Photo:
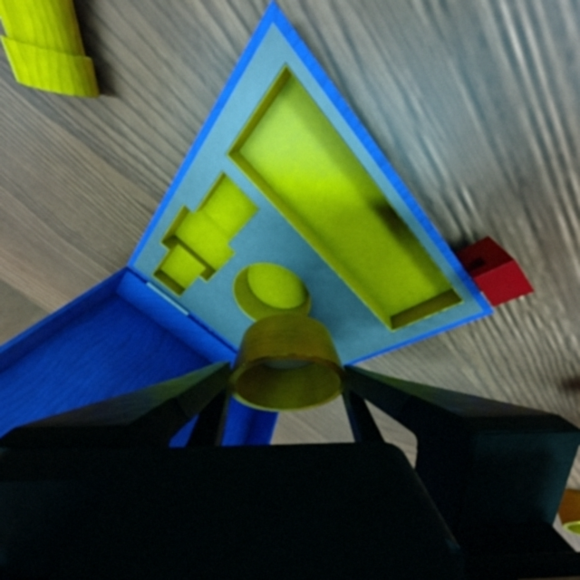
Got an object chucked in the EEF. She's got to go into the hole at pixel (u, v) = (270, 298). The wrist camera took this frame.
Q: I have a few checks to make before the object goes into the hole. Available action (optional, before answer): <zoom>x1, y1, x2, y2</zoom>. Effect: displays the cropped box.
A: <zoom>180, 160, 450, 430</zoom>
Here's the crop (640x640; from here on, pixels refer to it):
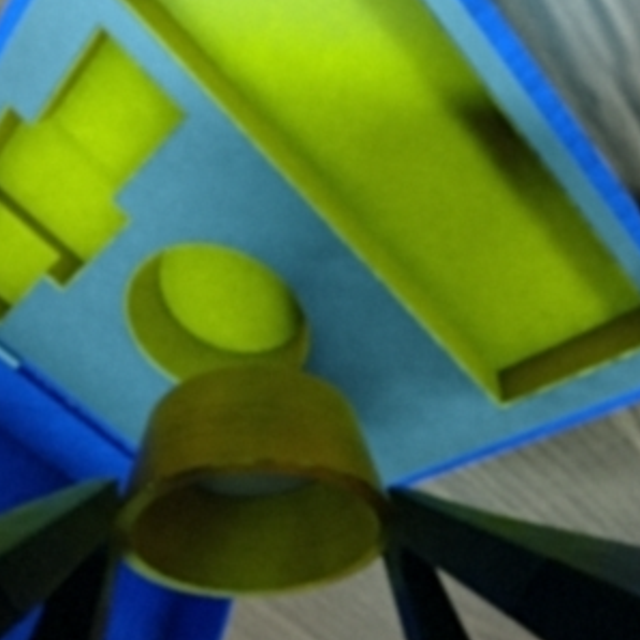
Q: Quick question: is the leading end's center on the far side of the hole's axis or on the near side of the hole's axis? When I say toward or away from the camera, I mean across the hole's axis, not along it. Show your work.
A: Leading end at (251, 434), hole at (214, 329)
Gap along the axis ≈ 39.7 mm
Pushed straight in, it lands at (284, 333)
Its miss has a component of 23.3 px to the near side
Scale that way ≈ 2.52 px/mm
Offset = 23.3 / 2.52 = 9.2 mm
Final answer: Near side
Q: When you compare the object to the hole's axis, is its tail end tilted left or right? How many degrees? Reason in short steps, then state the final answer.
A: Leading end at (251, 434)
20 mm back along its center line: (254, 512)
If it were straight, that would be at (228, 505)
The difference has a component of 26.7 px right
At about 4.72 px/mm, that's 26.7 / 4.72 = 5.7 mm
Its tail end leans asin(5.7 / 20) = 17° that way, so its leading end points left
Final answer: Right, 17°
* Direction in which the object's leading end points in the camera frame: [-0.03, -0.67, 0.75]
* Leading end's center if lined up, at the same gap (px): (167, 425)
